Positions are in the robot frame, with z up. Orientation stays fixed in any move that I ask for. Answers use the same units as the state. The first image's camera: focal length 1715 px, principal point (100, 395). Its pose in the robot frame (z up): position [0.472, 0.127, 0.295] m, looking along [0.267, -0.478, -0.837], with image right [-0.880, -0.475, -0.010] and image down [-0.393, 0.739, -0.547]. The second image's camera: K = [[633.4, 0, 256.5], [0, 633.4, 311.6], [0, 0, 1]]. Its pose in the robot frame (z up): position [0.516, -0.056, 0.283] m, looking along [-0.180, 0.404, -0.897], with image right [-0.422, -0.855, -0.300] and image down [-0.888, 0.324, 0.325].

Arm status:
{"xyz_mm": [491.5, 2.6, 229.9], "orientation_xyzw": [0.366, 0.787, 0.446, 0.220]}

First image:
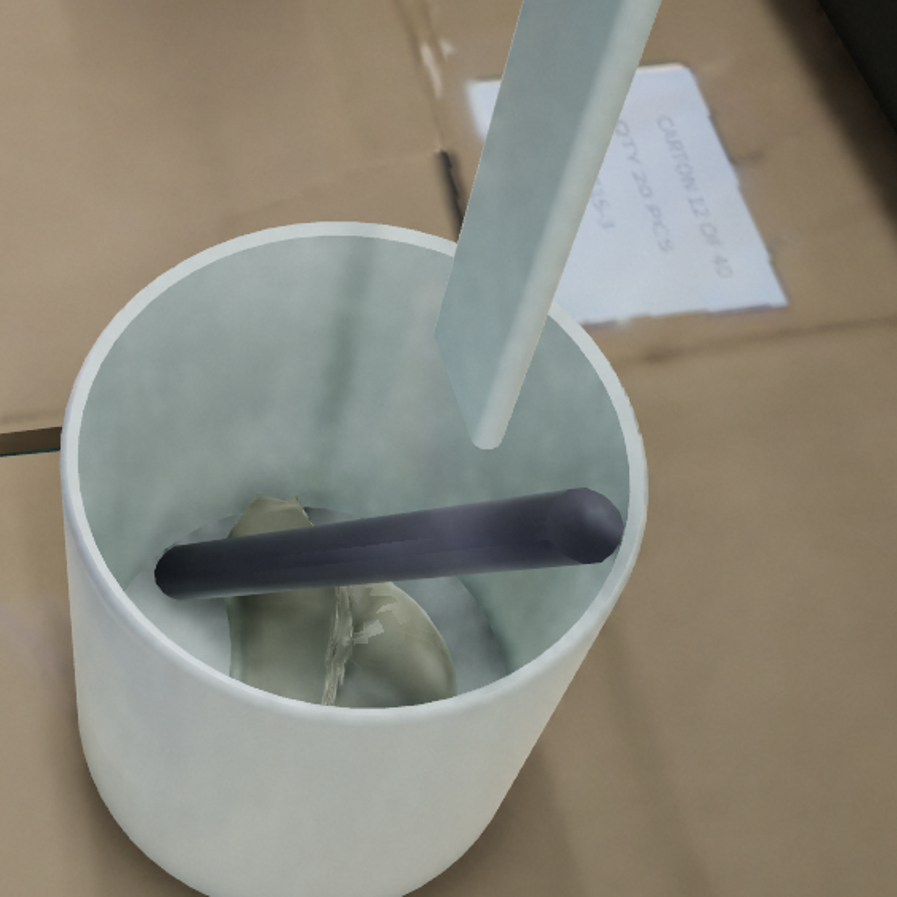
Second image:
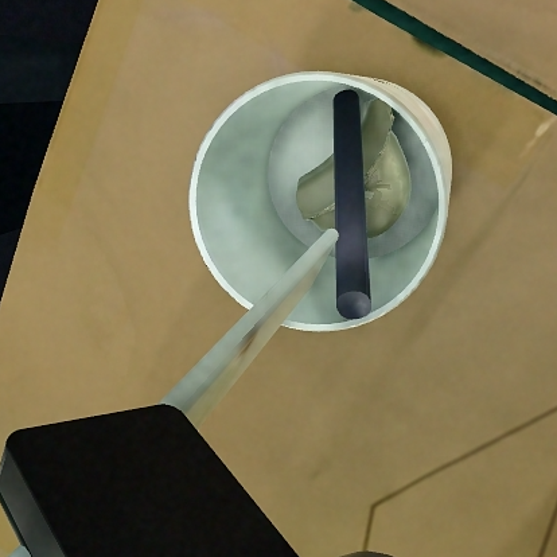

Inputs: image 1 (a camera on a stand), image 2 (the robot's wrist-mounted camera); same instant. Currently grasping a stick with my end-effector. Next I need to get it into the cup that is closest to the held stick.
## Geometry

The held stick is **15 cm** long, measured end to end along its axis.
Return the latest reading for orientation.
[0.366, 0.787, 0.446, 0.220]

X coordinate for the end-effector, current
491.5

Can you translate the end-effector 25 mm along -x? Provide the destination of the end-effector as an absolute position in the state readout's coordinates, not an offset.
[466.5, 2.6, 229.9]

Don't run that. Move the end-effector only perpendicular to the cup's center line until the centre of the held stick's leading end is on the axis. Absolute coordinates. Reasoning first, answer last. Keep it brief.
Now at [491.5, 2.6, 229.9]
Move by [12.6, 2.4, 0.0]
x: 491.5 + 12.6 = 504.1
y: 2.6 + 2.4 = 5.0
z: 229.9 + 0.0 = 229.9
=> [504.1, 5.0, 229.9]
